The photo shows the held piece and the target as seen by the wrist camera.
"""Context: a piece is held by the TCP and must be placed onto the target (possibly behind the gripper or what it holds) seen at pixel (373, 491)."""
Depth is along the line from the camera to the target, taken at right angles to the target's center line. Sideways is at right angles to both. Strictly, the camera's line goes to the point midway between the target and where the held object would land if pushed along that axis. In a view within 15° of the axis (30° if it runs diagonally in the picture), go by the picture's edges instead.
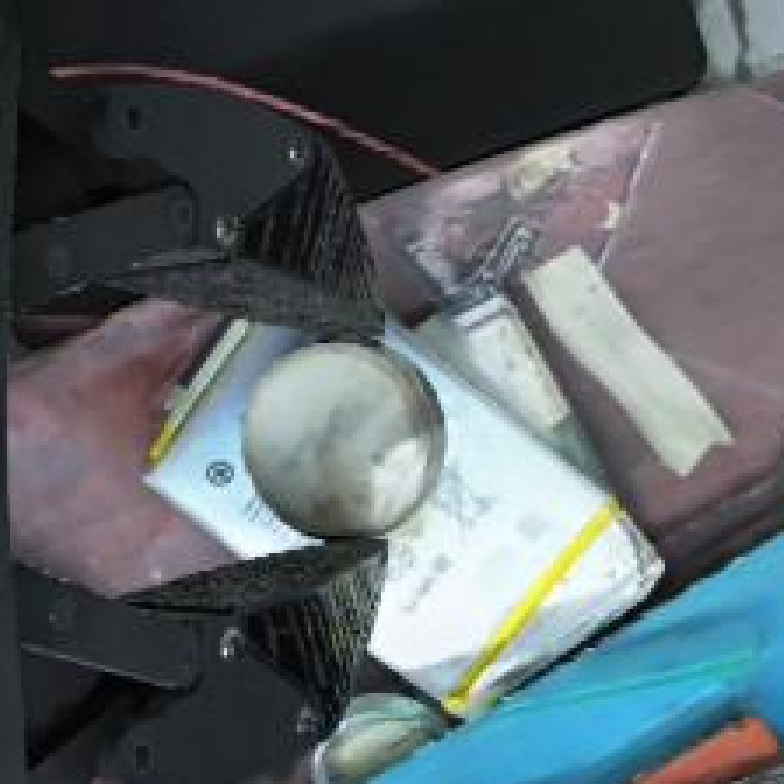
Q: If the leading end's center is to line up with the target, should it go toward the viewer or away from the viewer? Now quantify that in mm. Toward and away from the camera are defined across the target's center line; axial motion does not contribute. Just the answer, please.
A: 13 mm away
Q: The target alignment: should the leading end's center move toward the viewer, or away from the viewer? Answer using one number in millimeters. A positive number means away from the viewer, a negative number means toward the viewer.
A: 13
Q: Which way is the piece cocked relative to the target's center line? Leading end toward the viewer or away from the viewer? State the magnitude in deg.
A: 12° away
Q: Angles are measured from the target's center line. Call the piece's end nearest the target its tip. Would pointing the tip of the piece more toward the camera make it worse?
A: No
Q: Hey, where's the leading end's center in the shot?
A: (348, 439)
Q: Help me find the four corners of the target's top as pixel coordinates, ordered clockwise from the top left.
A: (309, 246), (618, 503), (443, 706), (139, 479)
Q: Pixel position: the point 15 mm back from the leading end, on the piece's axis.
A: (339, 438)
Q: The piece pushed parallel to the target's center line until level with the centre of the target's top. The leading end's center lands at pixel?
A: (357, 424)
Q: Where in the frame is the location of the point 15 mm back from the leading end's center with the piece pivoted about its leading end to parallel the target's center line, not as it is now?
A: (339, 456)
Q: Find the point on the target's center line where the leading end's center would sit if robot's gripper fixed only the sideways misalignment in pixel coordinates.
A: (367, 510)
